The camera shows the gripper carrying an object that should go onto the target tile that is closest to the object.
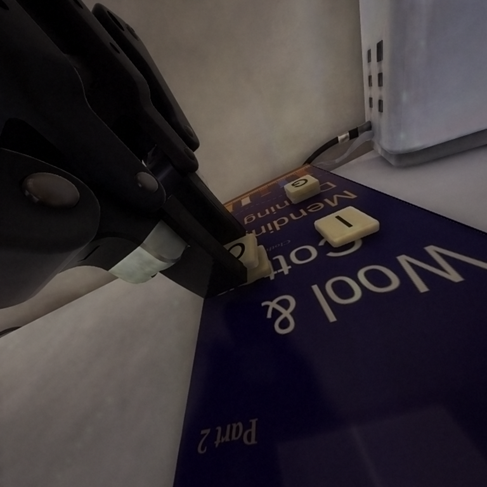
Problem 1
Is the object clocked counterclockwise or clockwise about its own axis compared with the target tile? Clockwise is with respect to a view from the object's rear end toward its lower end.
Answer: clockwise
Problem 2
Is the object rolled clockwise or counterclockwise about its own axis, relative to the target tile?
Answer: clockwise
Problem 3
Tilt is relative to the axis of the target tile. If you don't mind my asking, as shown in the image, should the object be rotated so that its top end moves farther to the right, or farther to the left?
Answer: Its top end should move 6° farther to the right.
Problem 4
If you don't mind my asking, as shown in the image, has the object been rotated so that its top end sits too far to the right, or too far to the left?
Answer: Its top end sits 6° too far to the left.
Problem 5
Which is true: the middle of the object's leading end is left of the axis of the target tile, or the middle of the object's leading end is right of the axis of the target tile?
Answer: left
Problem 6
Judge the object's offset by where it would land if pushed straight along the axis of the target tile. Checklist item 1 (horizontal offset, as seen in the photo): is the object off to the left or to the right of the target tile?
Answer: Left
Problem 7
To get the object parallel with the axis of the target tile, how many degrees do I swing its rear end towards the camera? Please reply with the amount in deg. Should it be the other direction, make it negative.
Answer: -2
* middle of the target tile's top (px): (247, 261)
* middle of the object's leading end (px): (239, 258)
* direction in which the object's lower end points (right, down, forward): [0.50, 0.66, 0.55]
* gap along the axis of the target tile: 5.2 mm
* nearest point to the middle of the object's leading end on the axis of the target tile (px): (243, 254)
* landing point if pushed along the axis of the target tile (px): (244, 265)
